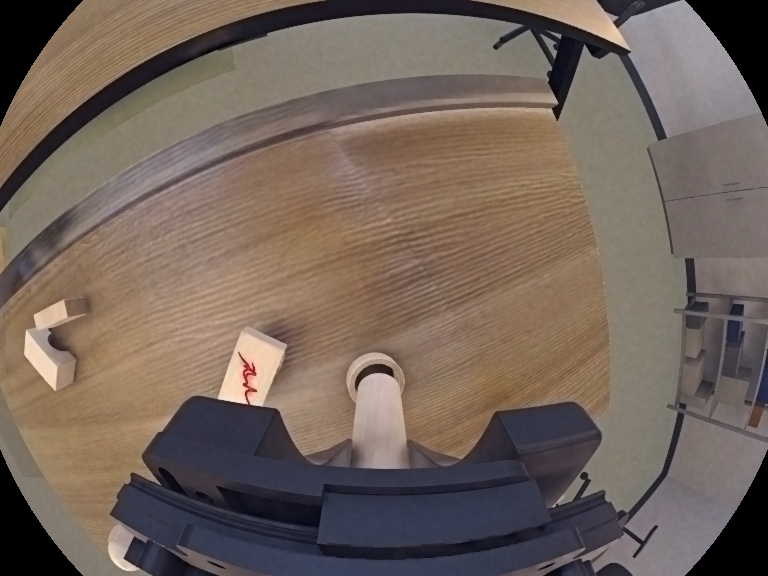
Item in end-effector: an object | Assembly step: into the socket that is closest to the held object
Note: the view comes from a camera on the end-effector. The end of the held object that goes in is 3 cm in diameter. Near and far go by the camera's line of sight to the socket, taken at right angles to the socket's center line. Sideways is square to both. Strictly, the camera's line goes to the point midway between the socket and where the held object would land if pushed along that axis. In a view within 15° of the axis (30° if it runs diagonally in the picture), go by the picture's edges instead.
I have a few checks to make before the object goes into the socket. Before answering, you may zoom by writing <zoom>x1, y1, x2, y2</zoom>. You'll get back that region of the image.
<zoom>310, 320, 480, 490</zoom>
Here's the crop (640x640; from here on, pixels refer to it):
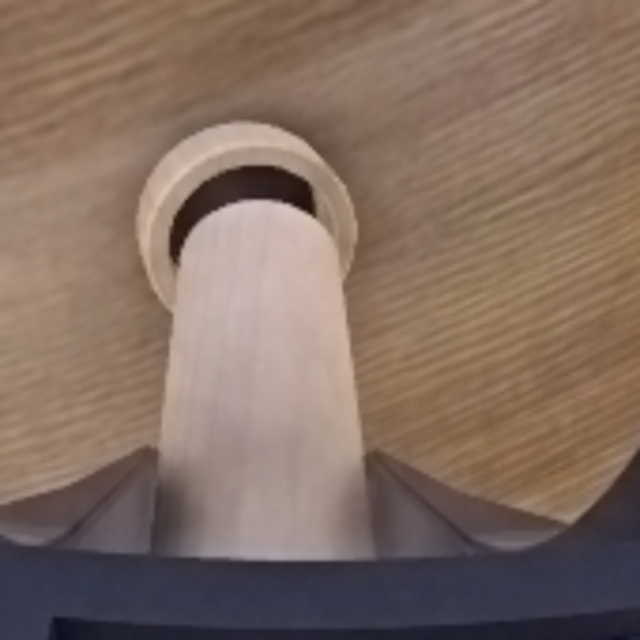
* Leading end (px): (259, 267)
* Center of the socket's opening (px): (252, 244)
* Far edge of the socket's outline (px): (288, 311)
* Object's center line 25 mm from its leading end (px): (259, 348)
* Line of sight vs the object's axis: 34°
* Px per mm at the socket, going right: 5.1
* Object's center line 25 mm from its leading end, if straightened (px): (290, 323)
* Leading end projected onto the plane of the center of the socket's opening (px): (252, 253)

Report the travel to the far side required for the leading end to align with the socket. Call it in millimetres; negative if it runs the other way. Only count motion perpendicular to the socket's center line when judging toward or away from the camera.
-1.6

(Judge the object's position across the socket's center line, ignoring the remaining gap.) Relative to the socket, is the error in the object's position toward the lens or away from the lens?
Away from the lens

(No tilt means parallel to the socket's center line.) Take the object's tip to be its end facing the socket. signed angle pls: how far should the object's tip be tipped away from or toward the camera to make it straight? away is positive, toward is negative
+5°

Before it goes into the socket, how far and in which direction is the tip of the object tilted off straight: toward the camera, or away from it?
5° toward the camera

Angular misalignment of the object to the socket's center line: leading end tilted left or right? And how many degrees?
15° right
